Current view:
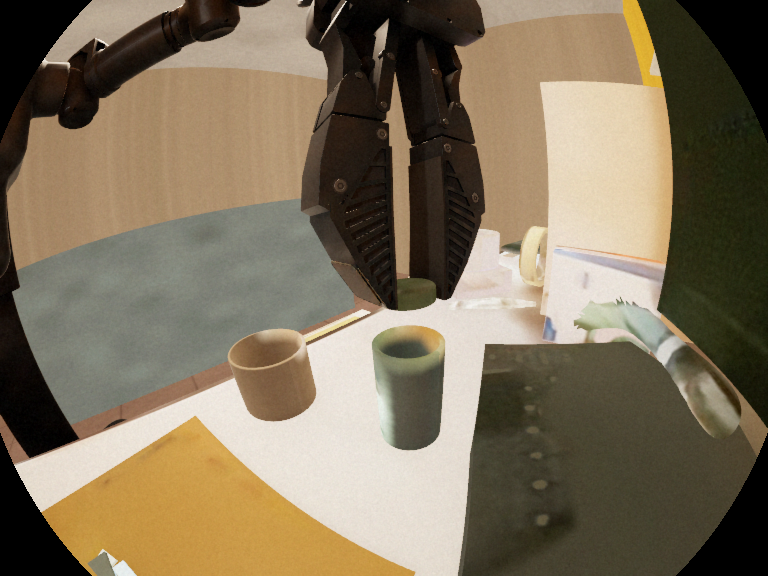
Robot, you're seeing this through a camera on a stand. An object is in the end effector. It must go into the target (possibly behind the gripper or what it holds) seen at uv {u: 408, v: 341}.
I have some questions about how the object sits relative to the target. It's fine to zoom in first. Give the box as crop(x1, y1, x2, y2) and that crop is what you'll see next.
crop(320, 240, 490, 410)
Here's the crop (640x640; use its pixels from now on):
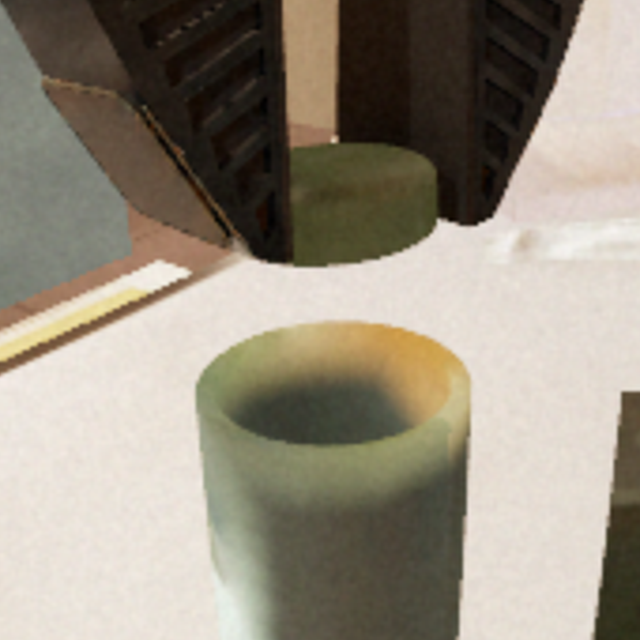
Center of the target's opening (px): [332, 380]
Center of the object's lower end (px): [330, 227]
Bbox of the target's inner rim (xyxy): [212, 327, 453, 446]
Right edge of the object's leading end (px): [438, 219]
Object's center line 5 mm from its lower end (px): [327, 187]
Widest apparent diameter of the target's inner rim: 242 px
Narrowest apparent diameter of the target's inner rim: 118 px
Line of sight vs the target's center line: 60.5 degrees
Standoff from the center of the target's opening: 25.7 mm
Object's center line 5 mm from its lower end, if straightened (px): [329, 187]

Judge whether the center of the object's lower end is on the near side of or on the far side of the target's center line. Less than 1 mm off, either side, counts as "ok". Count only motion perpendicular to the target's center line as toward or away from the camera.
Near side

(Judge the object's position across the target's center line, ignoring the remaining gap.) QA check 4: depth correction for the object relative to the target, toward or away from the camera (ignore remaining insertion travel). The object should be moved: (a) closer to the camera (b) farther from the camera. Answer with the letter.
b

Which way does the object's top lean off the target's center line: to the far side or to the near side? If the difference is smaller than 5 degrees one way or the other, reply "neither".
neither

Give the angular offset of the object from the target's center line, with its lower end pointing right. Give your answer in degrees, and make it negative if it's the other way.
2.0

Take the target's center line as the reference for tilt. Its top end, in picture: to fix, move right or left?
right
